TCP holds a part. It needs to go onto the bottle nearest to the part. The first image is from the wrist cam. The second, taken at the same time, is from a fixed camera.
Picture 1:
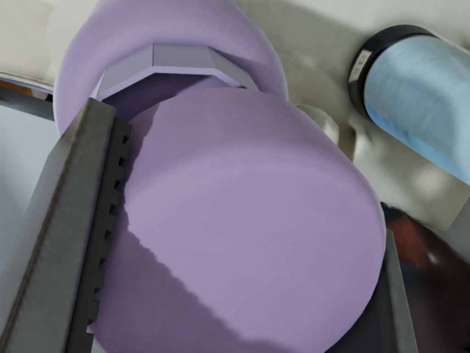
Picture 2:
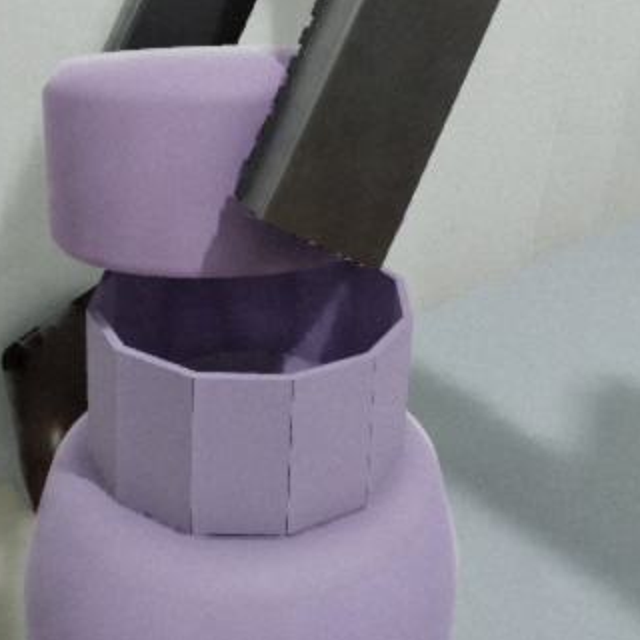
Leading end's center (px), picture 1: (214, 208)
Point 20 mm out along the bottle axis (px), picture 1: (185, 219)
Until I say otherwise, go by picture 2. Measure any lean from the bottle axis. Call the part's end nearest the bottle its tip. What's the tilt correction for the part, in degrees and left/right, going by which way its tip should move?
3° left
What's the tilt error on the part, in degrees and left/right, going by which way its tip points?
3° right
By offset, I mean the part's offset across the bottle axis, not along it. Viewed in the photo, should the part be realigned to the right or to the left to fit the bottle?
Right
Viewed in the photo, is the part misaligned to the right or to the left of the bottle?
Left
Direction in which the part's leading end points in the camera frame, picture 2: [0.02, 0.99, 0.10]
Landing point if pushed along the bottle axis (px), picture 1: (210, 189)
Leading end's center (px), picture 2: (232, 223)
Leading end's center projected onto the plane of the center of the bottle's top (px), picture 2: (230, 273)
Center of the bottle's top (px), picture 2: (253, 293)
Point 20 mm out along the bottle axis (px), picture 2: (256, 170)
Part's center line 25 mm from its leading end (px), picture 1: (244, 287)
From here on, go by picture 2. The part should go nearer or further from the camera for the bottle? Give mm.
Nearer, 7.1 mm.
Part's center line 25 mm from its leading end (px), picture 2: (227, 67)
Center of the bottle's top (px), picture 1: (181, 174)
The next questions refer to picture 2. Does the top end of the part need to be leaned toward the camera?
Yes
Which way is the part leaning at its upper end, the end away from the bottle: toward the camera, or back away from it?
Back away from it
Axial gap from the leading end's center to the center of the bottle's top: 8.6 mm
